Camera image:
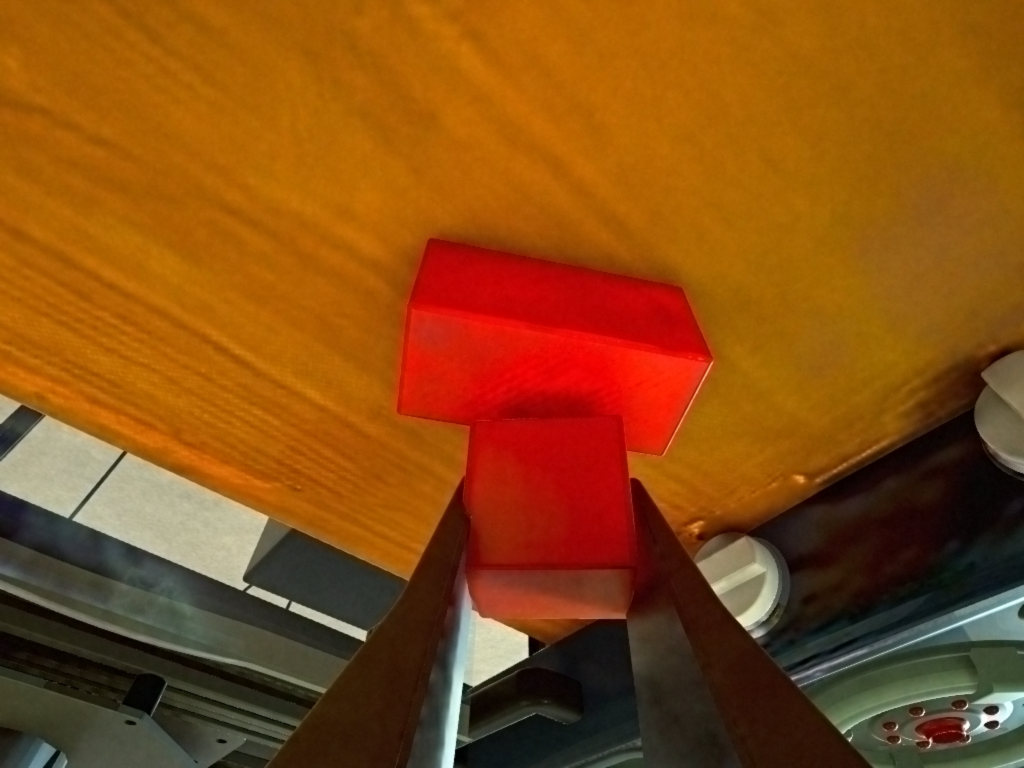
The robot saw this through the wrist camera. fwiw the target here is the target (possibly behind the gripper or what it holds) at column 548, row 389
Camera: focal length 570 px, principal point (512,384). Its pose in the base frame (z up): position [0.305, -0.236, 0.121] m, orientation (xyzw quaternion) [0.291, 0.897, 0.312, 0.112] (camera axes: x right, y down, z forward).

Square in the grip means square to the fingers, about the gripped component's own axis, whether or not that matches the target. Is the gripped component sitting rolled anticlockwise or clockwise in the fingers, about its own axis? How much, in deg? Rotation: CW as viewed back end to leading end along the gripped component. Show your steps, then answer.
Across its leading end, its midline runs from (479,456) to (621,452)
Square in the fingers, that would run from (479,453) to (620,456)
So it's rolled about 6° anticlockwise
So: 6° anticlockwise
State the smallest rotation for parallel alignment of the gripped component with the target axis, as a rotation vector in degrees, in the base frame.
[11, -9, 0]
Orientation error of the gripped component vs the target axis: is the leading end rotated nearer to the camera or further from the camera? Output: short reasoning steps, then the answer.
If it were straight, the gripped component would be seen about 46° from end-on
It's seen about 60° from end-on
Its back end leans 60 - 46 = 14° further from the camera, so its leading end points nearer to the camera
So: Nearer
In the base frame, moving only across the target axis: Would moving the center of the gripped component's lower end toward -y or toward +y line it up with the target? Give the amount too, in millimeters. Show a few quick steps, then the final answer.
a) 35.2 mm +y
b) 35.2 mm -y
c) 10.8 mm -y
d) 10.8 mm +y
Move to the right ≈ 0.4 mm, along [-0.85, 0.53, 0.00]
Move further from the camera ≈ -13.0 mm, along [0.53, 0.85, 0.00]
y: 0.4 × 0.53 + -13.0 × 0.85 = -10.8 mm
So: c
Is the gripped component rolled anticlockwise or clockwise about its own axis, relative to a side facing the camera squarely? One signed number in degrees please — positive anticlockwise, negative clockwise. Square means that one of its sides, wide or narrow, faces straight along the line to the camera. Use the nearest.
3
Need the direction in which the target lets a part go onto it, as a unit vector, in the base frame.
[0.00, 0.00, -1.00]
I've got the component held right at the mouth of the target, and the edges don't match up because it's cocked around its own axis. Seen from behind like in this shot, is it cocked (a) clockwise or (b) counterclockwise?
b
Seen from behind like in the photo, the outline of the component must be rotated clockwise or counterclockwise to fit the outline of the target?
clockwise
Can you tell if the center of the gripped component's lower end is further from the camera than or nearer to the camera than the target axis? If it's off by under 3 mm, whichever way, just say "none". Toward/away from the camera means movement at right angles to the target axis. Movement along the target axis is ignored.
Further
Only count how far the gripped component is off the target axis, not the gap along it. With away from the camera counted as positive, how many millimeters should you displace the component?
-13.0 mm
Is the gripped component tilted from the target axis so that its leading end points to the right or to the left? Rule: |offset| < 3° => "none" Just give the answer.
none
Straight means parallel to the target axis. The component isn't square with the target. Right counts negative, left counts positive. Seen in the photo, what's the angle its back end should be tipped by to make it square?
-2°
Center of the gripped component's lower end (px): (549,454)
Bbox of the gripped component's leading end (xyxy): [468, 412, 624, 488]
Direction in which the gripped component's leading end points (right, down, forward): [0.03, -0.79, 0.61]
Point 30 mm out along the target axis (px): (554,504)
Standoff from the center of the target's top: 6.0 mm
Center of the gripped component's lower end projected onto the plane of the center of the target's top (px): (548,435)
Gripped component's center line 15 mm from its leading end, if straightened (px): (552,511)
